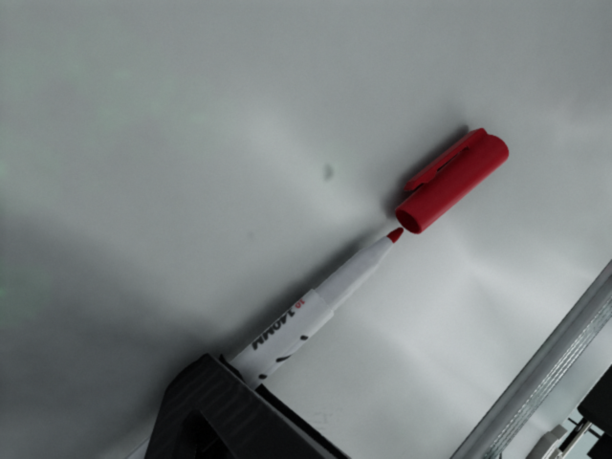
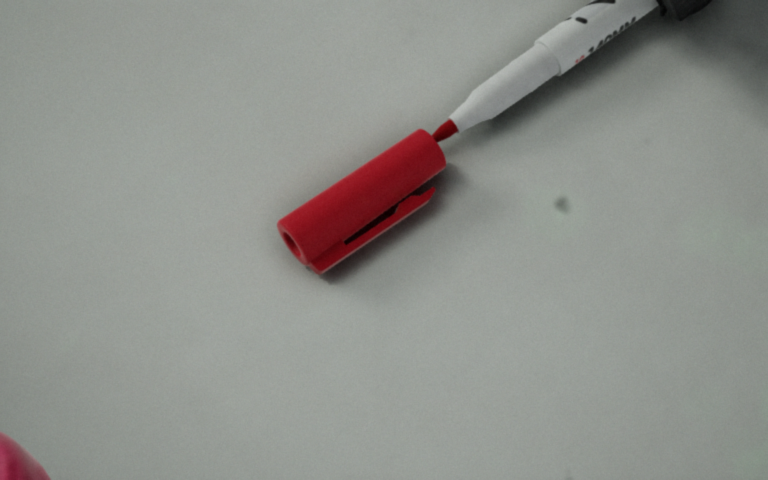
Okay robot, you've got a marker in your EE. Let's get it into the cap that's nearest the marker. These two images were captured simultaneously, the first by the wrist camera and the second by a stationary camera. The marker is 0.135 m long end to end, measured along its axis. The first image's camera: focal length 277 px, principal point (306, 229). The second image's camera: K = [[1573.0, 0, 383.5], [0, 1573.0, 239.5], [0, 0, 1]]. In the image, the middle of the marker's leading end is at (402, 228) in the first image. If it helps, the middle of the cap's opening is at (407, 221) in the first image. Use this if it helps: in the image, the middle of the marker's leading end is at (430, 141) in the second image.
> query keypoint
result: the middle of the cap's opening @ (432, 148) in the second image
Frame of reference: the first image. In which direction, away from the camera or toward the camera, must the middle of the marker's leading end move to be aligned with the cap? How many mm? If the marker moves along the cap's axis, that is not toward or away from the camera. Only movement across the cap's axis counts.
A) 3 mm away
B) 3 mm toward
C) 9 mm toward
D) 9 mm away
B
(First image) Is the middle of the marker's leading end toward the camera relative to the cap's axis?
no
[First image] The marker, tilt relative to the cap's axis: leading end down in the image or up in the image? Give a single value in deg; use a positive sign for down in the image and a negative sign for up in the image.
-1.7
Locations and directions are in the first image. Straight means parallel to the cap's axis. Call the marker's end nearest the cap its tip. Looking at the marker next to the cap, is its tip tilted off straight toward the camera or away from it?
Its tip is tilted off away from the camera.
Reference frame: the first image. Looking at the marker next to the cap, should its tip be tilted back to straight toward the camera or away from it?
Its tip should be tilted back toward the camera.
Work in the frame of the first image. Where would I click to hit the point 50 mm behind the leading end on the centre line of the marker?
(285, 336)
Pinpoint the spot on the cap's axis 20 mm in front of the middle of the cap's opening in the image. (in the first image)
(361, 261)
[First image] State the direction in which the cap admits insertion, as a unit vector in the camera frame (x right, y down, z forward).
[0.77, -0.62, 0.15]
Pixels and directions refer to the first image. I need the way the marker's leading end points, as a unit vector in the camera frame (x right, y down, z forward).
[0.75, -0.63, 0.19]
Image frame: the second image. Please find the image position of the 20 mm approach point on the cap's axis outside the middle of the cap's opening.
(499, 101)
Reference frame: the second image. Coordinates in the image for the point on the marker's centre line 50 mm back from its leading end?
(595, 24)
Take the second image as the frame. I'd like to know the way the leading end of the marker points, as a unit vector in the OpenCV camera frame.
[-0.79, 0.57, -0.23]
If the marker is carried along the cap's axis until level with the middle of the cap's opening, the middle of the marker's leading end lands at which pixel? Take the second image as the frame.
(425, 144)
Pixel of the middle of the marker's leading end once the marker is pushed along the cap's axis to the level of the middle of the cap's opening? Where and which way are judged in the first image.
(405, 225)
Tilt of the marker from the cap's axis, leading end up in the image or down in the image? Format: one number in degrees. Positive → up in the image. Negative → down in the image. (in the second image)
-1.0
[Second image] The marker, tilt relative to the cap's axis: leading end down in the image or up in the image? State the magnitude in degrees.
down, 1.0°
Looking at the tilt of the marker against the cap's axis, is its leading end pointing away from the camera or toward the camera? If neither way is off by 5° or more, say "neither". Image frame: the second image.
neither
